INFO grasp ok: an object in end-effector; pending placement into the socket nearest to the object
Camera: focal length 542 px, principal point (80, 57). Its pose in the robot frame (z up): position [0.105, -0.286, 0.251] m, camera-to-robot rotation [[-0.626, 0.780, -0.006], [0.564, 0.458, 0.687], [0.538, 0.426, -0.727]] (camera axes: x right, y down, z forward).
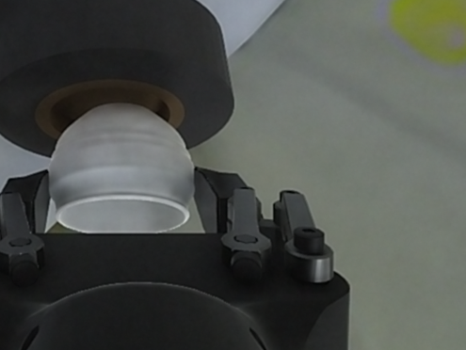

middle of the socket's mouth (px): (109, 117)
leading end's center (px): (119, 118)
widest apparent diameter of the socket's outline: 121 px
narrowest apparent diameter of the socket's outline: 56 px
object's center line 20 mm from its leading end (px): (120, 160)
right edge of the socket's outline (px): (170, 116)
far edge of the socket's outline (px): (110, 143)
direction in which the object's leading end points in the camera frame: [0.02, -0.84, 0.54]
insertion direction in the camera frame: [0.00, -0.83, 0.55]
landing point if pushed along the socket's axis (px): (118, 110)
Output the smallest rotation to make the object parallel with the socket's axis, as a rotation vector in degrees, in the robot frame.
[0, -1, 0]
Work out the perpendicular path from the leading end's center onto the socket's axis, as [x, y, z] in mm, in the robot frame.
[5.6, 3.8, -4.8]
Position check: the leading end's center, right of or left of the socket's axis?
right
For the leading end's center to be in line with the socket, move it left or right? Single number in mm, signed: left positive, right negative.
4
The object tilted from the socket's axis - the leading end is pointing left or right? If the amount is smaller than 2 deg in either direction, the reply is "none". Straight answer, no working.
none
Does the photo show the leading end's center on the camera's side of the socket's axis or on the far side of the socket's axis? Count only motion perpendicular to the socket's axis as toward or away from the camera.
camera's side
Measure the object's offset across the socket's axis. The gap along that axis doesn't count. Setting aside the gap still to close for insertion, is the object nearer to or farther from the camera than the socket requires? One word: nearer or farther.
nearer
